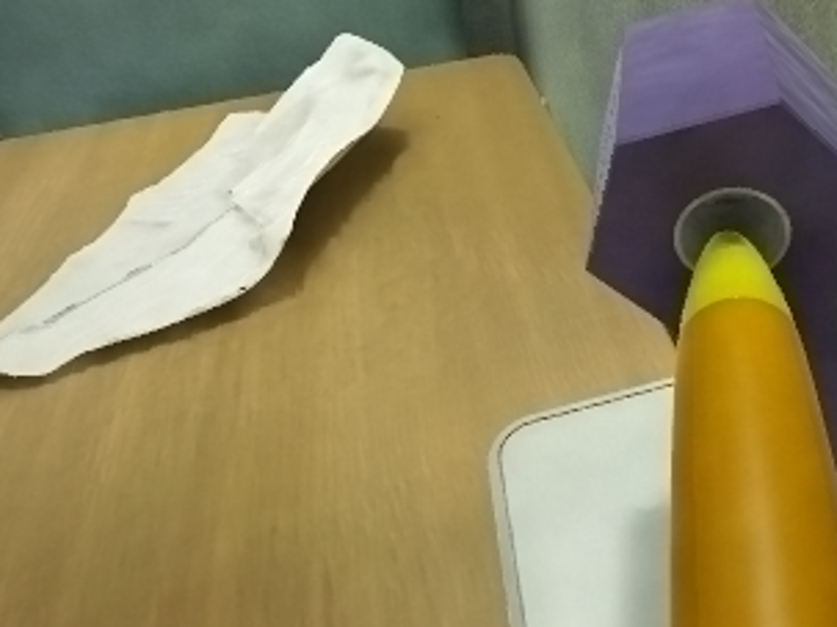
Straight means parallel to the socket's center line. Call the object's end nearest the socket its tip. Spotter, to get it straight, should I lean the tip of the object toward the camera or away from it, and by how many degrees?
Toward the camera, 4°

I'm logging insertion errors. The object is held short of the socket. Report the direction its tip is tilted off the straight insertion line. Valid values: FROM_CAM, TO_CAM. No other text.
FROM_CAM

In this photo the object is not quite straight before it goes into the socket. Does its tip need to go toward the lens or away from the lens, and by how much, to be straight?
Toward the lens, 4°

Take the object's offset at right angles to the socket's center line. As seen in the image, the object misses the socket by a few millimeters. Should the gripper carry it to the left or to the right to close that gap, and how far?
To the right, 0.7 mm
